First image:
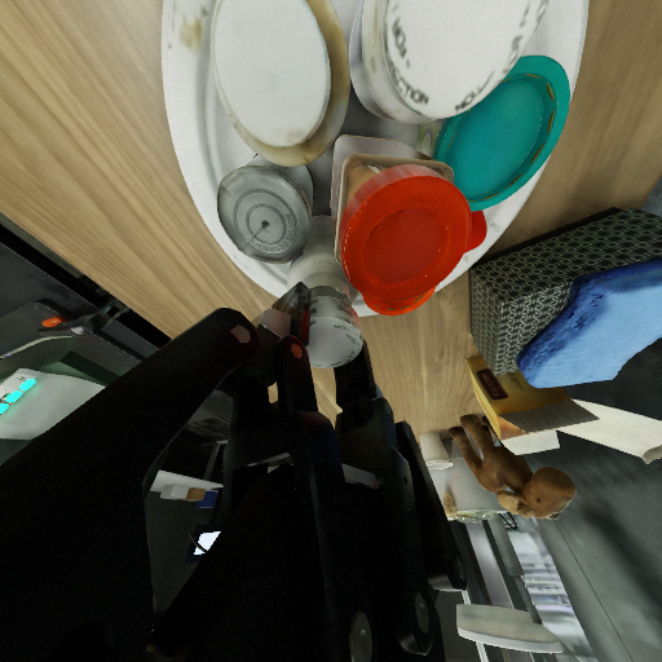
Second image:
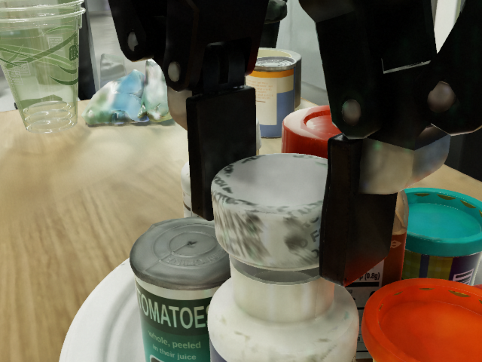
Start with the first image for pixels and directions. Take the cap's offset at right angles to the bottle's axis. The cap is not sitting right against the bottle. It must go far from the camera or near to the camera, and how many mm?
Near to the camera, by 2.8 mm.
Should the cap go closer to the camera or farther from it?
Closer
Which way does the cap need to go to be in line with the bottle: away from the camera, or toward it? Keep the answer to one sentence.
It needs to go toward the camera.
